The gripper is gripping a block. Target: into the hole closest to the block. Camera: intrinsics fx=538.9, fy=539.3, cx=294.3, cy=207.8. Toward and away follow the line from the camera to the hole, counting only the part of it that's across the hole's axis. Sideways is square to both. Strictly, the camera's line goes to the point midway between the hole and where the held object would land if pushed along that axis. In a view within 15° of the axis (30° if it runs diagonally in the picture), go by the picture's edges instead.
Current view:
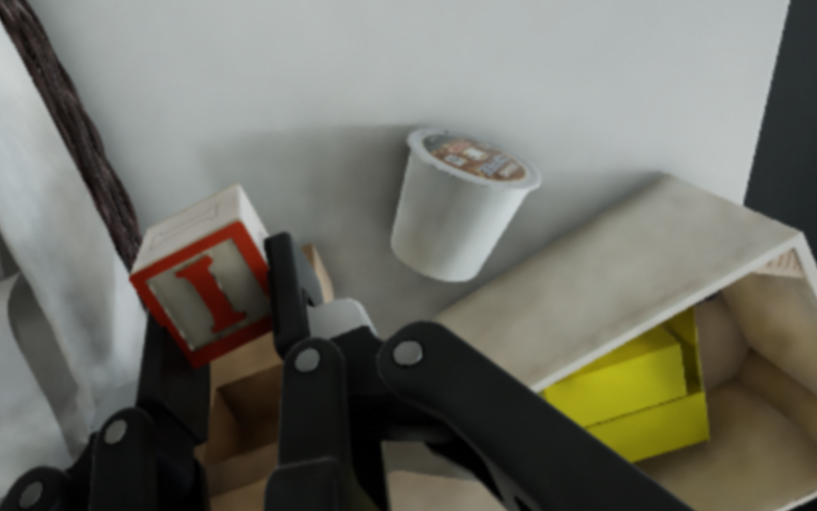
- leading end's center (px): [242, 313]
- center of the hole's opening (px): [257, 407]
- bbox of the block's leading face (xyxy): [191, 265, 297, 371]
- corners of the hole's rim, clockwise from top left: [215, 387], [304, 355], [308, 430], [202, 468]
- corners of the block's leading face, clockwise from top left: [198, 309], [285, 265], [297, 318], [191, 371]
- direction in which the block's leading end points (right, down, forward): [0.44, 0.83, 0.34]
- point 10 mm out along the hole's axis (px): [242, 380]
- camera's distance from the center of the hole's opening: 16.3 cm
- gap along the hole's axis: 27 mm
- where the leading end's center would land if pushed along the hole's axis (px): [282, 386]
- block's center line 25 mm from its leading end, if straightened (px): [201, 236]

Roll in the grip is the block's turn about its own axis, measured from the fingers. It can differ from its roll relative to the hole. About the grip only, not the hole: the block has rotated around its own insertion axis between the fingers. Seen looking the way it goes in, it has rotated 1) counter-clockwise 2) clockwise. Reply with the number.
1

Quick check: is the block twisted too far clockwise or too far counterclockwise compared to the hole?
counterclockwise

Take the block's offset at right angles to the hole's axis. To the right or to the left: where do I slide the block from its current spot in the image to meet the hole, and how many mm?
To the left, 9 mm

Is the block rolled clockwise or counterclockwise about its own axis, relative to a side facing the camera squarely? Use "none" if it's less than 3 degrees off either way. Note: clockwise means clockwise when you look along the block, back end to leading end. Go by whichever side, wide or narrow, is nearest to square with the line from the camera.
clockwise

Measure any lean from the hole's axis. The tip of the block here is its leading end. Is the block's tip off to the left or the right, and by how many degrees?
The right, 3°

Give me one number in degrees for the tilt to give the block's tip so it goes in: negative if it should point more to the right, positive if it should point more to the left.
+3°
